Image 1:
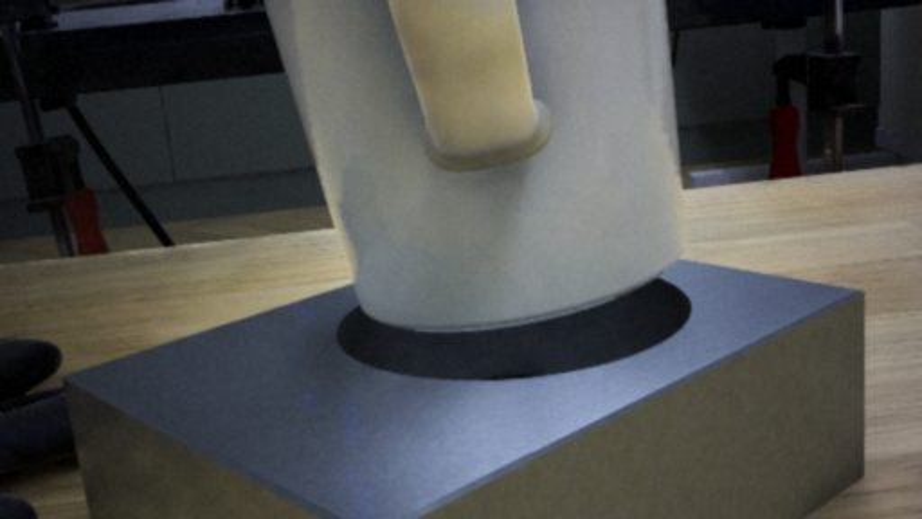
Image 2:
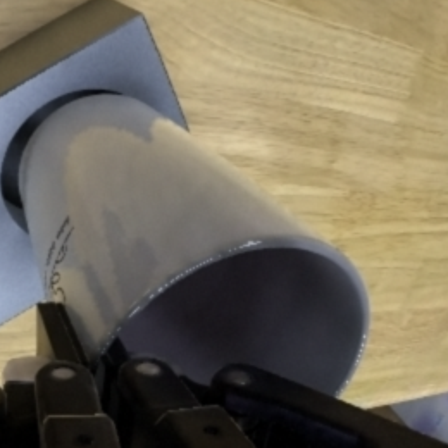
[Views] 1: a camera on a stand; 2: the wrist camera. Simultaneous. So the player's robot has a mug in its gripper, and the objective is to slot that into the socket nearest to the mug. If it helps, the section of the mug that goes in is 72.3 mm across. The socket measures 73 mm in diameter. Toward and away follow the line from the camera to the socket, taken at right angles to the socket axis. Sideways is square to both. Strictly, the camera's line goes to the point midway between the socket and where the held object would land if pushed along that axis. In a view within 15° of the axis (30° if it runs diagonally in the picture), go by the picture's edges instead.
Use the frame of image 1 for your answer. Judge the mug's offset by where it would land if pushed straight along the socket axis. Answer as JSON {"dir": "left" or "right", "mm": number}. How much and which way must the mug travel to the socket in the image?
{"dir": "left", "mm": 3}
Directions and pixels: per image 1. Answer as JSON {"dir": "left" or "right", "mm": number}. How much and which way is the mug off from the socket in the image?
{"dir": "right", "mm": 3}
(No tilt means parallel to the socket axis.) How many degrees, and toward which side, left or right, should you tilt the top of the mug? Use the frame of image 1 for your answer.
6.4 degrees, right
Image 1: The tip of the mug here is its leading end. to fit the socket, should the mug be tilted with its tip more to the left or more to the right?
left
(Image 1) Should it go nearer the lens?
Yes
